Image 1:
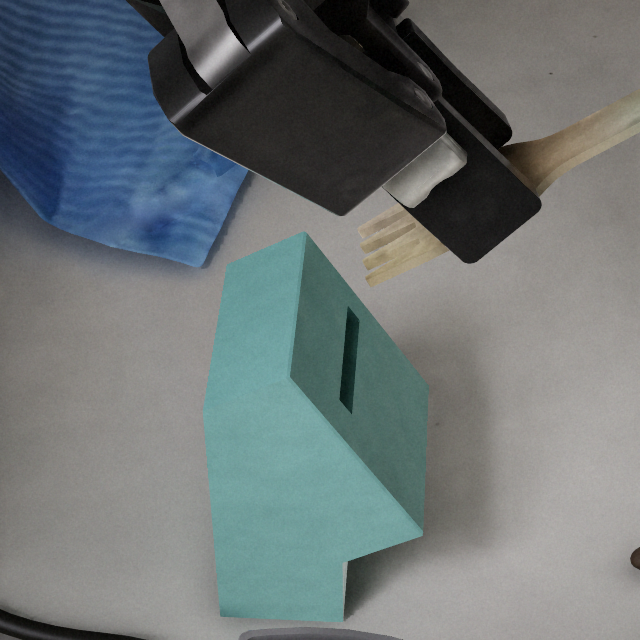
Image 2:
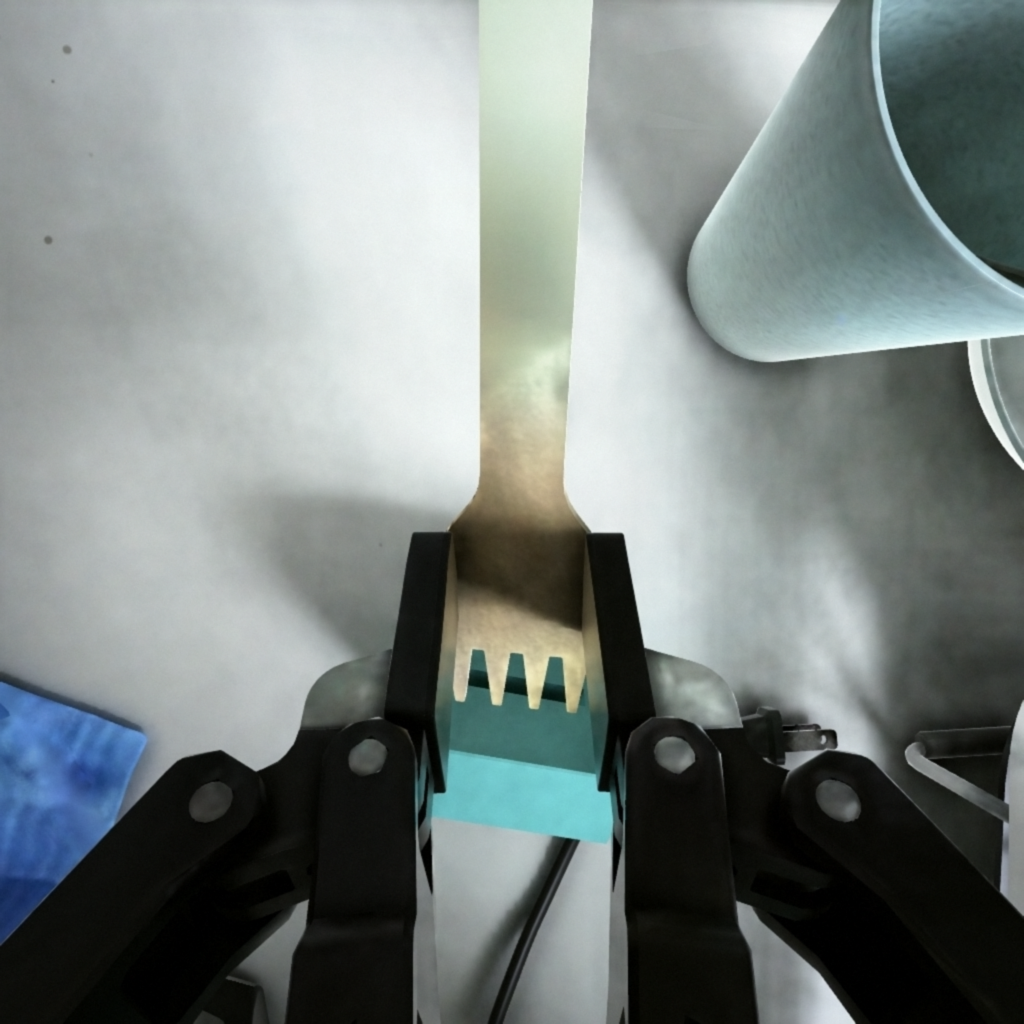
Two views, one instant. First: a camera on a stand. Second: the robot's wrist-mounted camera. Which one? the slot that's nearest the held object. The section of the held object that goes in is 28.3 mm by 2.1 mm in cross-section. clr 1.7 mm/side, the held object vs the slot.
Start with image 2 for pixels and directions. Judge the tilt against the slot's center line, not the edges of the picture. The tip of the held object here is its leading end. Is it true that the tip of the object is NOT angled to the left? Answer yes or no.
yes
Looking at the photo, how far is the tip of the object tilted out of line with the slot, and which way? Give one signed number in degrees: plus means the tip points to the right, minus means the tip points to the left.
12.7°
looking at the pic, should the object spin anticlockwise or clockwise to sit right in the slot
anticlockwise
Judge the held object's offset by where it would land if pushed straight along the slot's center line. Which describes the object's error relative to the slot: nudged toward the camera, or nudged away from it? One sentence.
It's nudged toward the camera.
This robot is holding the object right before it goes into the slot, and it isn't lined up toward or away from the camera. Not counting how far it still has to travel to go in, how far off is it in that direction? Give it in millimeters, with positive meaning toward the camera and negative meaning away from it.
+22 mm
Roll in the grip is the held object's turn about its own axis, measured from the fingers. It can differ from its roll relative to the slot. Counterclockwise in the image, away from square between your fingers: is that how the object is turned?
No
